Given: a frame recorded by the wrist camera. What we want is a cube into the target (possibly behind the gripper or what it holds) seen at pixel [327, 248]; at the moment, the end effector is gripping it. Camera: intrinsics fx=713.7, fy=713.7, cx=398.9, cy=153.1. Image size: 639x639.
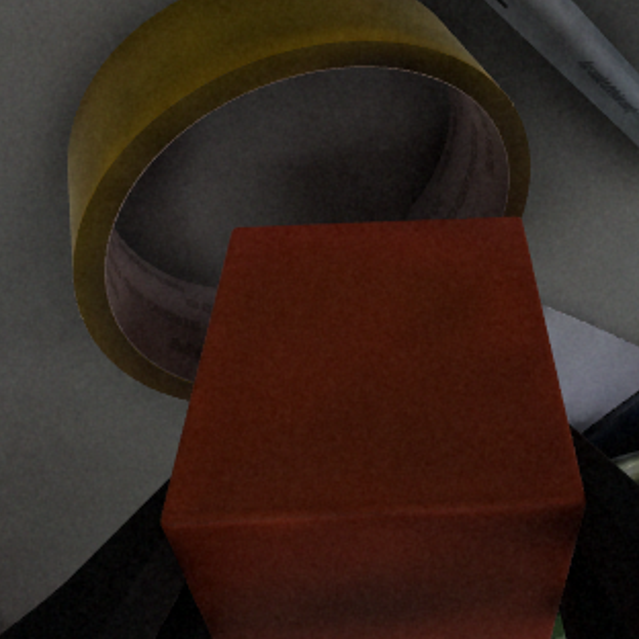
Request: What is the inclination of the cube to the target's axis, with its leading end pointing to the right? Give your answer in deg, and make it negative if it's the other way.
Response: 19
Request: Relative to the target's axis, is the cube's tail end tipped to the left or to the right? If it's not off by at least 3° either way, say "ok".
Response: Left
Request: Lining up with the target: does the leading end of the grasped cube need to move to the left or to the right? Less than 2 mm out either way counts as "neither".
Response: Left
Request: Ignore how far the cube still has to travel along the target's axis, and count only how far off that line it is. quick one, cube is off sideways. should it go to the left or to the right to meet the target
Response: to the left
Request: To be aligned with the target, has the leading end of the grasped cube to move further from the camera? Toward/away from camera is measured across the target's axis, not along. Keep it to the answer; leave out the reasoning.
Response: No
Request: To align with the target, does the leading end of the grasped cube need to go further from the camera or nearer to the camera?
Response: Nearer
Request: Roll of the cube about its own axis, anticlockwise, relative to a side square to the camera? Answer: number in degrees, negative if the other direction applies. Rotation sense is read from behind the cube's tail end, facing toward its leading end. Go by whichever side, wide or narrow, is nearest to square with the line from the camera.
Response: 1
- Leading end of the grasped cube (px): [381, 319]
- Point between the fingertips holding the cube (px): [380, 466]
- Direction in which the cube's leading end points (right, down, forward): [-0.04, -0.59, 0.80]
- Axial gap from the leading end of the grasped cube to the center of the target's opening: 11.4 mm
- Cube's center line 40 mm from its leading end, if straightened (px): [478, 519]
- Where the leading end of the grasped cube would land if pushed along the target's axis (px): [361, 277]
